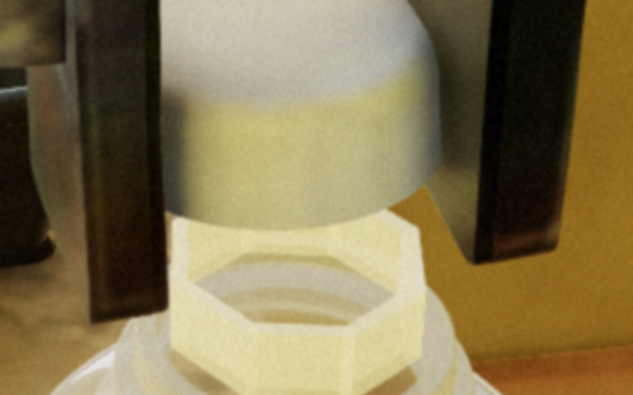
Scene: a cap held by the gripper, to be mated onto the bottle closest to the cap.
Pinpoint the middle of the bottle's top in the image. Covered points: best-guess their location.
(295,255)
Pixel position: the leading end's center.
(272,142)
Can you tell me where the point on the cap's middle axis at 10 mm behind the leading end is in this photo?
(268,38)
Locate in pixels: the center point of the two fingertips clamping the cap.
(285,212)
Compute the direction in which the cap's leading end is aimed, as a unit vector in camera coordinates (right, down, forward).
[0.12, 0.90, 0.42]
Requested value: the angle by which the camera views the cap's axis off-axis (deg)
59°
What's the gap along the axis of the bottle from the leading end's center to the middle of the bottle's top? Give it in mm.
13.0 mm
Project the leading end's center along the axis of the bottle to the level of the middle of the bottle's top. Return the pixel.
(267,263)
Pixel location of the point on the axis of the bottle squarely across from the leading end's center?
(300,134)
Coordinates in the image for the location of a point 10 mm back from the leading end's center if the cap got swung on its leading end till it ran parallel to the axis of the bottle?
(275,44)
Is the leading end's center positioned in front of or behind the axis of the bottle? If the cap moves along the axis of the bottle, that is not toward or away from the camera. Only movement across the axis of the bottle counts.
In front
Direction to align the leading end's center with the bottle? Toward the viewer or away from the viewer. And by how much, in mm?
Away, 1.4 mm
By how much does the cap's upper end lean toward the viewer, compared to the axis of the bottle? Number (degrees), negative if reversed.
-5
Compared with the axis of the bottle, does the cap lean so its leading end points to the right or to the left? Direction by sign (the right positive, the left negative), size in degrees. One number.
+3
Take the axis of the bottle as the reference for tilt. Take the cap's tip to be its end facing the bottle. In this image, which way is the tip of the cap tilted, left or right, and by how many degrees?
Right, 3 degrees
